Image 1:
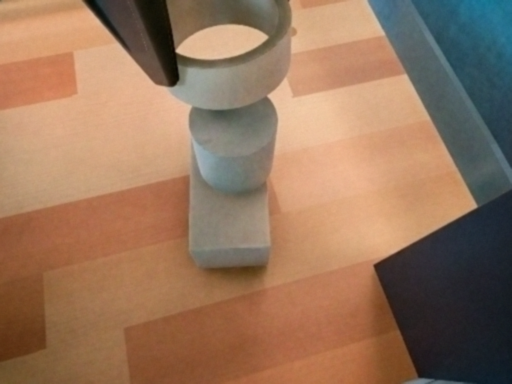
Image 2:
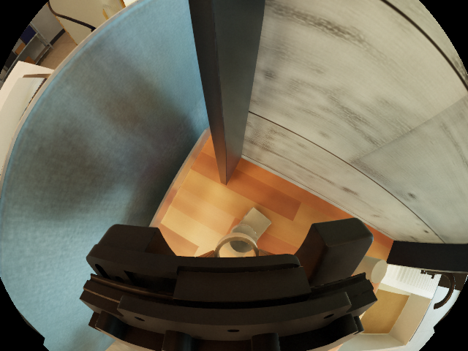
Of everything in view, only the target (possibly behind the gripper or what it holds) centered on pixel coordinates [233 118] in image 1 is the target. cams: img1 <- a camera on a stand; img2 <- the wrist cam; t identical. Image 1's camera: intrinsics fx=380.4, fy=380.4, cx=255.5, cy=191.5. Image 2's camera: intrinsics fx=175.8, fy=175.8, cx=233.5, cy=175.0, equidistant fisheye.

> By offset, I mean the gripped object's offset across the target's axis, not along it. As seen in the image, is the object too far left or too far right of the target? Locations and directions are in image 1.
Too far left
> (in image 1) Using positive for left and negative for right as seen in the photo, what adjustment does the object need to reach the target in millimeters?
-1.3 mm
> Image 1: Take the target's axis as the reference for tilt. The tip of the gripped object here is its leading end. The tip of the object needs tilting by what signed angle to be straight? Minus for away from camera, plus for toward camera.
-6°
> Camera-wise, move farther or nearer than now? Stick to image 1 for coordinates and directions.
Nearer
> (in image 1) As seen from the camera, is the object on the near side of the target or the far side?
far
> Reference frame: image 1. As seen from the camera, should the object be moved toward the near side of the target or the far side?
near
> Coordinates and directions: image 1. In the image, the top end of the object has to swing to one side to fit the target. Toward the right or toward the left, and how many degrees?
Toward the right, 4°
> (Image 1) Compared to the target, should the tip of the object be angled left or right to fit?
Left.
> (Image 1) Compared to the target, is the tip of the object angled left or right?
Right.
